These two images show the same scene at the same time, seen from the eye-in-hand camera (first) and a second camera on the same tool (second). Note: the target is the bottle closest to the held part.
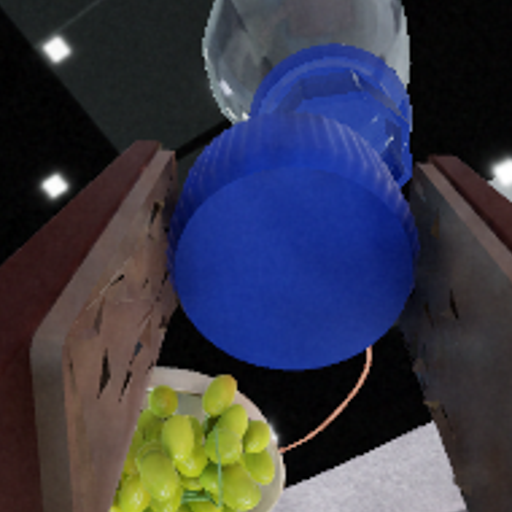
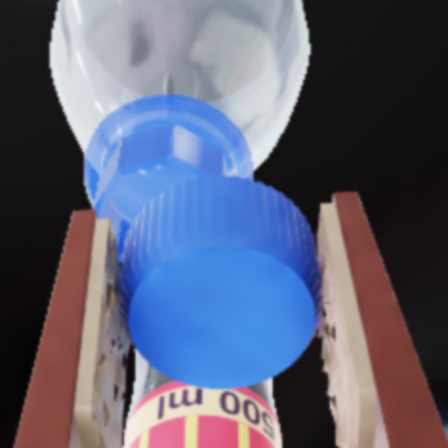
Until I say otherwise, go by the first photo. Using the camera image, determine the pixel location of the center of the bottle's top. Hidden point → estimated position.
[340, 160]

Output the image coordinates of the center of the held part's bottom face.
[287, 213]

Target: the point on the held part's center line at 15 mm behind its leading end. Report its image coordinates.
[291, 272]

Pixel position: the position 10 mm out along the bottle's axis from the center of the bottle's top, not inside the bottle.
[349, 188]

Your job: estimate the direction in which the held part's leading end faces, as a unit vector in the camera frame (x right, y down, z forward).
[0.05, -0.36, 0.93]

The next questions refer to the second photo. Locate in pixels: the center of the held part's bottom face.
[219, 257]

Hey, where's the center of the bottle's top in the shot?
[164, 220]

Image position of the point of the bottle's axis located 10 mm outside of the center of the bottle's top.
[161, 250]

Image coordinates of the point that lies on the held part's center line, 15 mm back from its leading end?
[221, 317]

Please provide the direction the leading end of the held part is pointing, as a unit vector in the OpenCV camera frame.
[-0.01, -0.61, 0.79]

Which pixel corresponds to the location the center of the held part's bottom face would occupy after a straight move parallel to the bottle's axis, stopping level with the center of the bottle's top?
[219, 209]

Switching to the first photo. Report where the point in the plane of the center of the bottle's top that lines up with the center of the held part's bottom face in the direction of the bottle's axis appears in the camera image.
[283, 166]

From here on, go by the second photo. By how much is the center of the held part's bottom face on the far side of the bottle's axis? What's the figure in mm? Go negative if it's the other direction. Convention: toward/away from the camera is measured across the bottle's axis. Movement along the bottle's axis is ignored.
-2.6

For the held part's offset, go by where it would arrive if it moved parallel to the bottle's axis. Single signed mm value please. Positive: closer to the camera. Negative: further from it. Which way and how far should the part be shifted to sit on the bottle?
-2.6
